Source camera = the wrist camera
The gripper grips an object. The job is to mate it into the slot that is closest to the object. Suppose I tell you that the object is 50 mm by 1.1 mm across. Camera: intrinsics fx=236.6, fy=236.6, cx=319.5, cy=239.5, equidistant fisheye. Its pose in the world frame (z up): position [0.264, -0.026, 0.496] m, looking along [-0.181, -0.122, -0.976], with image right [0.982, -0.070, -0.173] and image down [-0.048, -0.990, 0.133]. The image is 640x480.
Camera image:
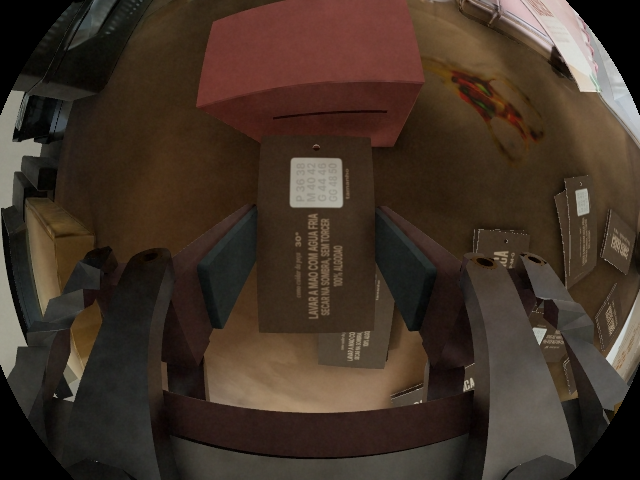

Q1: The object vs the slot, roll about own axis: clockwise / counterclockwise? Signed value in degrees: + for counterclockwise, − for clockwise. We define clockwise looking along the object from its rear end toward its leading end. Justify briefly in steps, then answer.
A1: Across its leading end, its midline runs from (261, 136) to (370, 138)
Matched to the slot, that would run from (265, 141) to (372, 132)
So it's rolled about 13° clockwise
Final answer: -13
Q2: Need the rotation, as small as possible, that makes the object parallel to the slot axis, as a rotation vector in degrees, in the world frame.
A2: [10, -1, -1]
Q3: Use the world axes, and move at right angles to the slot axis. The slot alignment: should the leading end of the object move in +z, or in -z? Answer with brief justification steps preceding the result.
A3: Move right ≈ 5.1 mm, along [0.98, -0.06, -0.16]
Move away from the camera ≈ -5.6 mm, along [-0.16, 0.01, -0.99]
z: 5.1 × -0.16 + -5.6 × -0.99 = 4.7 mm
Final answer: +z
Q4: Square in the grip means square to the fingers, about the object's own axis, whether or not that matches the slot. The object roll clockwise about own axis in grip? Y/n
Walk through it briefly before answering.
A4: Across its leading end, its midline runs from (261, 136) to (370, 138)
Square in the fingers, that would run from (261, 137) to (370, 137)
So it's rolled about 2° clockwise
Final answer: yes
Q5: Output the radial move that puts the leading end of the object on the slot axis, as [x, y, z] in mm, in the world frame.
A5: [5.9, -0.4, 4.7]
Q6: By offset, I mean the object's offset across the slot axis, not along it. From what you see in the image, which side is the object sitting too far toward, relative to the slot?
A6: The left
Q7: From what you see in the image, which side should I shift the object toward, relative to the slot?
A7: The right
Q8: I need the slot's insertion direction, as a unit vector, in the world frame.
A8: [0.06, 1.00, 0.00]
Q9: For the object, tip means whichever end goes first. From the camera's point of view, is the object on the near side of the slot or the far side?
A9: The far side.
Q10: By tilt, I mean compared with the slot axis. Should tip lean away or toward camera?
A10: toward
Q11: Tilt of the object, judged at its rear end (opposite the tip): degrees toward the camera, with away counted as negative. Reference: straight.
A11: 10°
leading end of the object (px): (316, 135)
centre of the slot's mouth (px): (327, 112)
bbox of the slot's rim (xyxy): [270, 110, 387, 119]
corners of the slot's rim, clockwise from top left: (270, 117), (387, 110), (386, 112), (273, 119)
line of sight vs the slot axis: 67°
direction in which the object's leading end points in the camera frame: [0.00, -1.00, 0.04]
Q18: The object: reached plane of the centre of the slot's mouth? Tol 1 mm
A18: no
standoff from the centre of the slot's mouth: 9.0 mm
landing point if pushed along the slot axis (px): (316, 117)
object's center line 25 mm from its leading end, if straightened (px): (316, 189)
